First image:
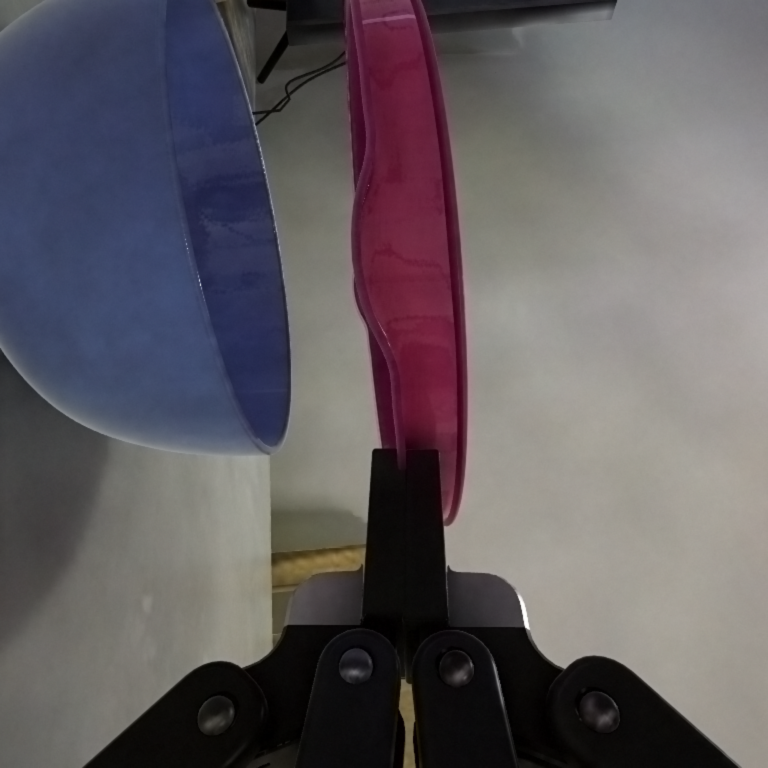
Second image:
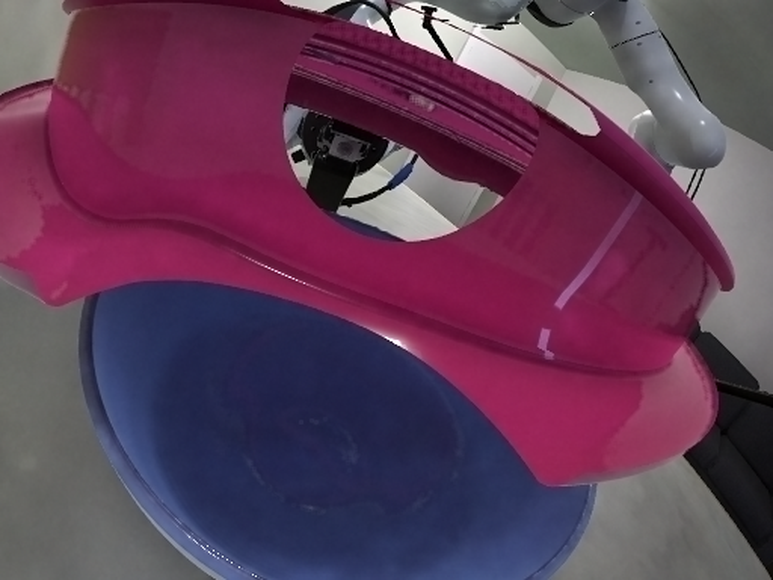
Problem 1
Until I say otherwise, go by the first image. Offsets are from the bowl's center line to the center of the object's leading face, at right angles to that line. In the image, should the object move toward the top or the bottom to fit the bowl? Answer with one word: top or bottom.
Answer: top

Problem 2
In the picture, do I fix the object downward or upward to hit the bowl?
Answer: Fix it upward in the picture.

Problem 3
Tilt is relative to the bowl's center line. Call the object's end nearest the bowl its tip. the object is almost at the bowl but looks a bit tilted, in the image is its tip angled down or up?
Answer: its tip is angled up.

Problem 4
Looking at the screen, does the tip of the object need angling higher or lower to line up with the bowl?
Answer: Lower

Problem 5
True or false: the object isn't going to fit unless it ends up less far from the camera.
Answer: False

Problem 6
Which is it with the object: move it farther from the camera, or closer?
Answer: Move it farther from the camera, 9 mm.
